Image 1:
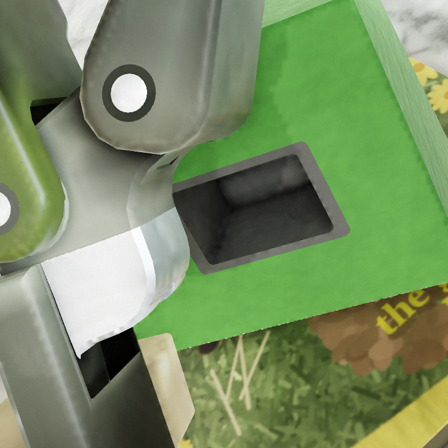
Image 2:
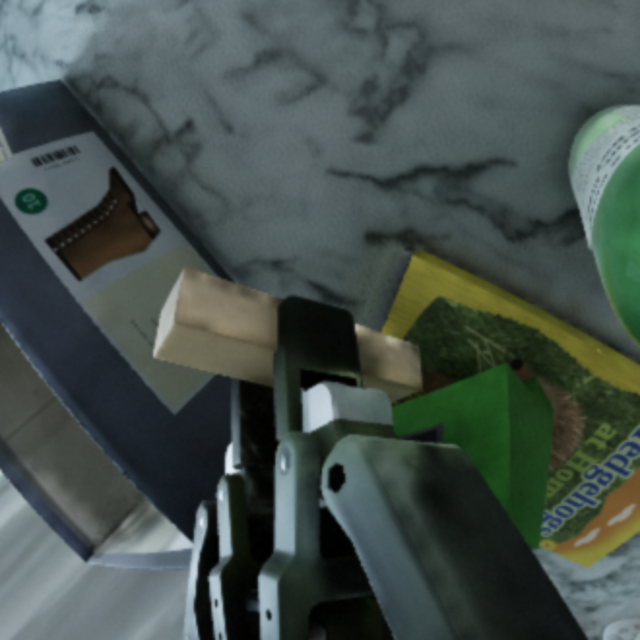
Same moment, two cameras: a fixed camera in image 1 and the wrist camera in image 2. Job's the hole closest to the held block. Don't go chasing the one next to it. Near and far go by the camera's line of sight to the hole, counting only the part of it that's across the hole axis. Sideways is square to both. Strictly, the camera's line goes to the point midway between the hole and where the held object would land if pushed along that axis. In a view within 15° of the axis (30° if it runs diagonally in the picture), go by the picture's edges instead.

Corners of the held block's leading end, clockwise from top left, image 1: (40, 362), (172, 330), (196, 412), (64, 443)
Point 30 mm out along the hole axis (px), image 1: (216, 312)
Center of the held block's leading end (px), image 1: (117, 387)
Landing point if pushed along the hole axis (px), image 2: (453, 429)
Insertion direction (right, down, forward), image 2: [0.72, 0.58, 0.40]
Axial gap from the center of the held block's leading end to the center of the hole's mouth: 34.6 mm
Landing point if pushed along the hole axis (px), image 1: (174, 263)
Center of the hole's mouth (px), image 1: (251, 212)
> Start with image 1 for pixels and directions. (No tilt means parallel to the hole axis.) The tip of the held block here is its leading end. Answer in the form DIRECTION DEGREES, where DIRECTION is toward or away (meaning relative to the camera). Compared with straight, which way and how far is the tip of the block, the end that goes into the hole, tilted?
away 21.2
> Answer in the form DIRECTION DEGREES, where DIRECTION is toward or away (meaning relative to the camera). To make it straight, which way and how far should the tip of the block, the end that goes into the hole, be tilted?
toward 21.2
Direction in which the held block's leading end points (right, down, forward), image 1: [0.10, -0.07, 0.99]
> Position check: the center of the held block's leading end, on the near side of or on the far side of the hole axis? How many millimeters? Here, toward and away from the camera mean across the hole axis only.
Far side, 20.2 mm
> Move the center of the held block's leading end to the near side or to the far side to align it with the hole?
Near side
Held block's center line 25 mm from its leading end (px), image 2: (331, 362)
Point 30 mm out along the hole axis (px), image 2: (353, 420)
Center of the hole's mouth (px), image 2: (404, 458)
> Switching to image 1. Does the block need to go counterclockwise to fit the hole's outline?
Yes
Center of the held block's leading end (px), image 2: (395, 379)
